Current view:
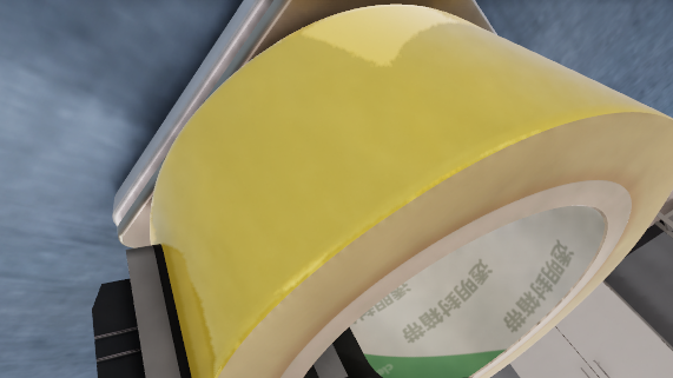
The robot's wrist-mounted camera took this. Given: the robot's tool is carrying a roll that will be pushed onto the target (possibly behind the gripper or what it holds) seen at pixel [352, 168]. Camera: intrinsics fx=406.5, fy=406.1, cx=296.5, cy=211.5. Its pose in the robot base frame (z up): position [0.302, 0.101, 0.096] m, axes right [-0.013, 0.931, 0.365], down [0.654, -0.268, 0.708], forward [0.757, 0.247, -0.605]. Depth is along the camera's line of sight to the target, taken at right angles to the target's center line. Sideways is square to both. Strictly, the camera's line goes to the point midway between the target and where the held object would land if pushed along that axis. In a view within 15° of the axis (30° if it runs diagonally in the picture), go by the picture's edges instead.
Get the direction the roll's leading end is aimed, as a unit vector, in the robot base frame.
[0.08, -0.04, -1.00]
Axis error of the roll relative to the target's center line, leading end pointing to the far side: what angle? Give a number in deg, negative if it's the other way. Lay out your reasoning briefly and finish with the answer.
If it were straight, the roll would be seen about 55° from end-on
It's seen about 52° from end-on
Its tail end leans 55 - 52 = 3° to the near side, so its leading end points to the far side
Answer: 3
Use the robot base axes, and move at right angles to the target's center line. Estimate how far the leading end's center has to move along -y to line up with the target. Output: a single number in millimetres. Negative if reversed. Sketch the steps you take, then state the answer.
Move right ≈ 7.3 mm, along [-0.47, 0.88, 0.00]
Move to the far side ≈ -1.2 mm, along [0.88, 0.47, 0.00]
y: 7.3 × 0.88 + -1.2 × 0.47 = 5.9 mm
Answer: -5.9
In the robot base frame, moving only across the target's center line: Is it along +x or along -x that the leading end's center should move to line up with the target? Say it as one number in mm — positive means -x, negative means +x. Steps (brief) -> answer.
Move right ≈ 7.3 mm, along [-0.47, 0.88, 0.00]
Move to the far side ≈ -1.2 mm, along [0.88, 0.47, 0.00]
x: 7.3 × -0.47 + -1.2 × 0.88 = -4.5 mm
Answer: 4.5
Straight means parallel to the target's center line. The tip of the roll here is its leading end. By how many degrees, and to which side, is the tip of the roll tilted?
4° to the left
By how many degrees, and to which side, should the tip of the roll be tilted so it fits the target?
4° to the right
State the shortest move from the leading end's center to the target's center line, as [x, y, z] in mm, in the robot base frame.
[-4.5, 5.9, 0.0]
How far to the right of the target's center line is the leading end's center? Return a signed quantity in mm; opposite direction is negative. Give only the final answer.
-7.3
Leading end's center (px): [345, 203]
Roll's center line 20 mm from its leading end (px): [382, 251]
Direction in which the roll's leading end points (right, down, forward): [-0.40, -0.64, 0.66]
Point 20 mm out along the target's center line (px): [385, 216]
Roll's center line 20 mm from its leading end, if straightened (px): [378, 256]
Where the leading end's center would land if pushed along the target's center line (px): [332, 183]
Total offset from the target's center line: 7.4 mm
